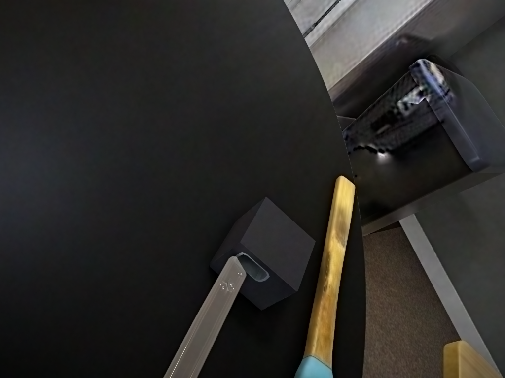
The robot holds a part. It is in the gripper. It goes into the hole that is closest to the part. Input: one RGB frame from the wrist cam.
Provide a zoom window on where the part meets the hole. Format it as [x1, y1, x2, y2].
[190, 230, 300, 340]
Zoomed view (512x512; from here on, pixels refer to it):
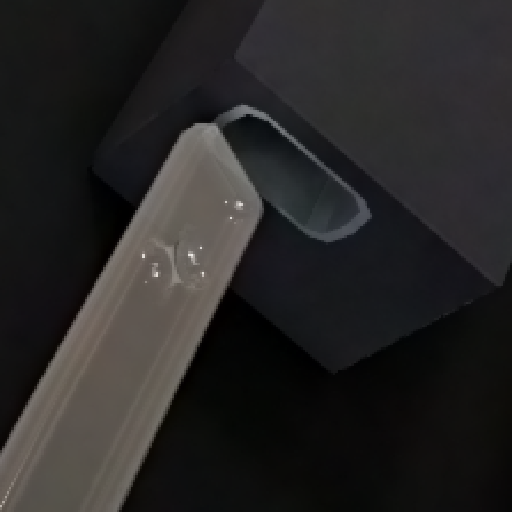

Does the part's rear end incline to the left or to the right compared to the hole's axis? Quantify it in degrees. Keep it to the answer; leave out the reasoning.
0°

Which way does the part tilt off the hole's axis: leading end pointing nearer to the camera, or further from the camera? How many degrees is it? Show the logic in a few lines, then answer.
If it were straight, the part would be seen about 51° from end-on
It's seen about 44° from end-on
Its rear end leans 51 - 44 = 7° nearer to the camera, so its leading end points further from the camera
Answer: Further, 7°

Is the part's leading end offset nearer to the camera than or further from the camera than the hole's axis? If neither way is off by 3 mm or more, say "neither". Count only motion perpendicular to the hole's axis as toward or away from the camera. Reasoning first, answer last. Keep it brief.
Leading end at (227, 164), hole at (286, 175)
Gap along the axis ≈ 3.1 mm
Pushed straight in, it lands at (235, 148)
Its miss has a component of 0.3 px nearer to the camera
Scale that way ≈ 4.85 px/mm
Offset = 0.3 / 4.85 = 0.1 mm
Answer: neither

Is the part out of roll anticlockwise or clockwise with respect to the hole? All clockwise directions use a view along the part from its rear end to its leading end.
Clockwise

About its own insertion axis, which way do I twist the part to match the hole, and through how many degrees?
Counterclockwise, through 21 degrees.

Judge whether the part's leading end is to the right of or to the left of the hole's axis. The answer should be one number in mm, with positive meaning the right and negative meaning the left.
-7.6

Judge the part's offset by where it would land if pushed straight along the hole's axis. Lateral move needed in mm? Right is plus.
7.6 mm
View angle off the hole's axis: 50°
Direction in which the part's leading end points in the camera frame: [0.30, -0.46, 0.83]
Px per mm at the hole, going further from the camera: 4.9
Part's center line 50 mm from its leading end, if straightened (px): (61, 471)
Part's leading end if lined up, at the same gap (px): (277, 191)
